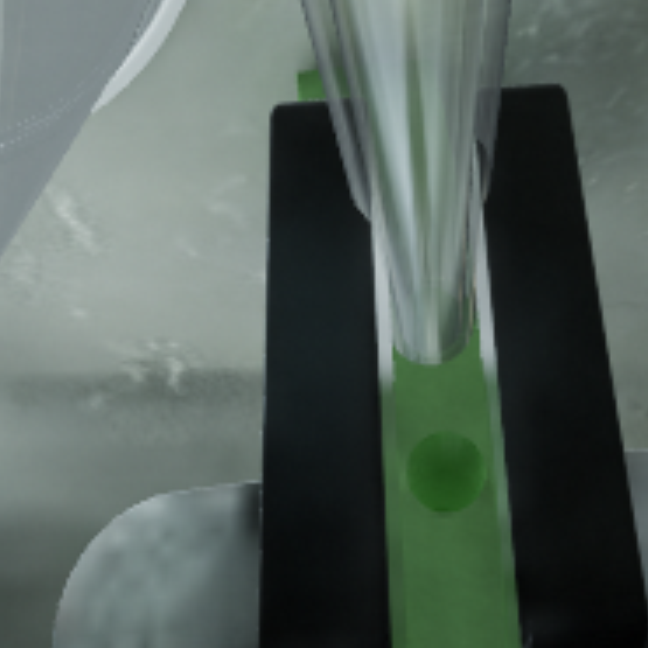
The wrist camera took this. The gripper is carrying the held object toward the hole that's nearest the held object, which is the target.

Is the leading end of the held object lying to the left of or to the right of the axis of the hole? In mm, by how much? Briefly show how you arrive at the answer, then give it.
Leading end at [430, 320], hole at [446, 471]
Gap along the axis ≈ 34.0 mm
Pushed straight in, it lands at [425, 435]
Its miss has a component of 23.5 px to the left
Scale that way ≈ 7.5 px/mm
Offset = 23.5 / 7.5 = 3.1 mm
So: 3.1 mm left

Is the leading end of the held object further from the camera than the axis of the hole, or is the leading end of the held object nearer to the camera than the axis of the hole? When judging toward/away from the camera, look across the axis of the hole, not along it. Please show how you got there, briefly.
Leading end at [430, 320], hole at [446, 471]
Gap along the axis ≈ 34.0 mm
Pushed straight in, it lands at [425, 435]
Its miss has a component of 34.2 px further from the camera
Scale that way ≈ 7.55 px/mm
Offset = 34.2 / 7.55 = 4.5 mm
So: further

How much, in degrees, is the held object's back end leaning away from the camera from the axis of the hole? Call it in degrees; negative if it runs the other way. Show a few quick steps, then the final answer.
If it were straight, the held object would be seen about 26° from end-on
It's seen about 11° from end-on
Its back end leans 26 - 11 = 15° nearer to the camera, so its leading end points further from the camera
So: -15

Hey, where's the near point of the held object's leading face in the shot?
[427, 365]

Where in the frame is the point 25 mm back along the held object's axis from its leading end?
[426, 266]

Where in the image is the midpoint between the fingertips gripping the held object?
[418, 167]

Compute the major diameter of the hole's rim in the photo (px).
81

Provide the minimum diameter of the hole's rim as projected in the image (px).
79

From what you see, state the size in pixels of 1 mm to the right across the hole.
7.6

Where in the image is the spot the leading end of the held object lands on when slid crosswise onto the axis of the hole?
[456, 360]

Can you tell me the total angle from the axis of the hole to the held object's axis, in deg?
15
